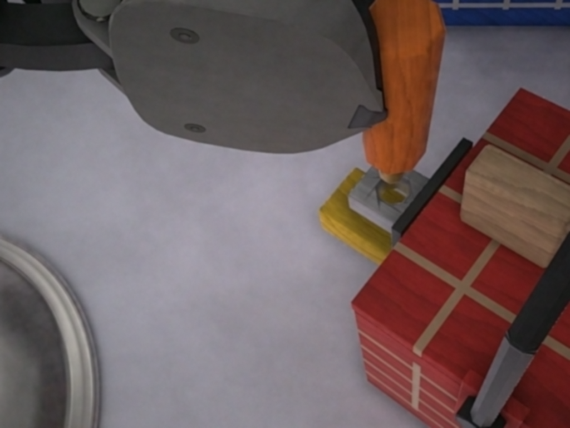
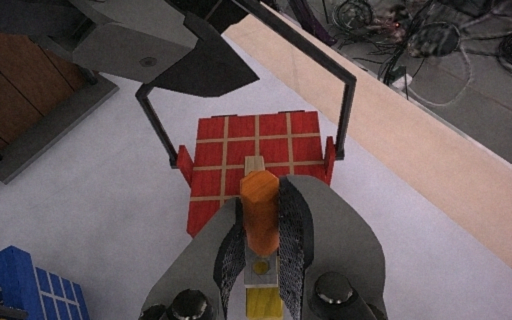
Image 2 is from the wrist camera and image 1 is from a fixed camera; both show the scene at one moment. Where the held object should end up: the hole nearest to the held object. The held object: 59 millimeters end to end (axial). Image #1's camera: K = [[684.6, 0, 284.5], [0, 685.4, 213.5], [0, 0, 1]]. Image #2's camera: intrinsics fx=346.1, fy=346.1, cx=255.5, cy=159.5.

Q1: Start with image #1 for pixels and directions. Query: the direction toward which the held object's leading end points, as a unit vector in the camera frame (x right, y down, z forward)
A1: [0.11, 0.38, 0.92]
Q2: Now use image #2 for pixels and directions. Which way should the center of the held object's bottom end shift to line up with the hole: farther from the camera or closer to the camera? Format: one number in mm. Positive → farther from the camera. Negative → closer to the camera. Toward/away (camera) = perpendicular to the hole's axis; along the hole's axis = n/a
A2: -1
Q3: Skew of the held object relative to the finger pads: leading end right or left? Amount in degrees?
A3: 0 deg
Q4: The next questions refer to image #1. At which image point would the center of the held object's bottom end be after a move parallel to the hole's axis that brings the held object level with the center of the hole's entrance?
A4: [392, 201]
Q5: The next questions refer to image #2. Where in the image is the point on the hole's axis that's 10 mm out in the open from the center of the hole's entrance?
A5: [258, 260]
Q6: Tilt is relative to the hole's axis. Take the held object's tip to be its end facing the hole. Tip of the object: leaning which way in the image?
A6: Left
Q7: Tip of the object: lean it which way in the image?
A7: Right
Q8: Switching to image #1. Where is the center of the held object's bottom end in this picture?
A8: [391, 178]
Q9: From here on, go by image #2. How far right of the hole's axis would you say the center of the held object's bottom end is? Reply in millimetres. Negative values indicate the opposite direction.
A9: 4
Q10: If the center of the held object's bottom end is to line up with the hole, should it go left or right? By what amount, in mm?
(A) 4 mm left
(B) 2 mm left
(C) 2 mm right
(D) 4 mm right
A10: A
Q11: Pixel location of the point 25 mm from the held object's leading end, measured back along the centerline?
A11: [263, 230]
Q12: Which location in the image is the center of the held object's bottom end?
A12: [264, 254]
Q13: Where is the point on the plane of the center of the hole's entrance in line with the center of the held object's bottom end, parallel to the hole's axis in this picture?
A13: [266, 261]
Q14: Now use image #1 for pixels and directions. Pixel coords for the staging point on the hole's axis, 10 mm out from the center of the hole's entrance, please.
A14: [392, 169]
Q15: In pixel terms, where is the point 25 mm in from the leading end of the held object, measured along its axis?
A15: [395, 125]
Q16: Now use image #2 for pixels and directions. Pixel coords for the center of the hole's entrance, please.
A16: [260, 265]
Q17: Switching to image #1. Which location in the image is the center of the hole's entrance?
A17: [393, 189]
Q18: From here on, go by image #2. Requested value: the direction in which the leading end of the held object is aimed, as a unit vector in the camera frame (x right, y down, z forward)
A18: [0.05, 0.61, 0.79]
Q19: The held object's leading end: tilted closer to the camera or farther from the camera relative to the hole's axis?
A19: closer
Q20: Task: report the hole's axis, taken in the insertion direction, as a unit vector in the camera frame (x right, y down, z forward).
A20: [0.10, 0.52, 0.85]
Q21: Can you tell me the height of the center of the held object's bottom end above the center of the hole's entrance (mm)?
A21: 12
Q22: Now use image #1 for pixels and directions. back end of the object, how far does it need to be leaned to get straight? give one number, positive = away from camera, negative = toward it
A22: +6°
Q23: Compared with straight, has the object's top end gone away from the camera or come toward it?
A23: Toward
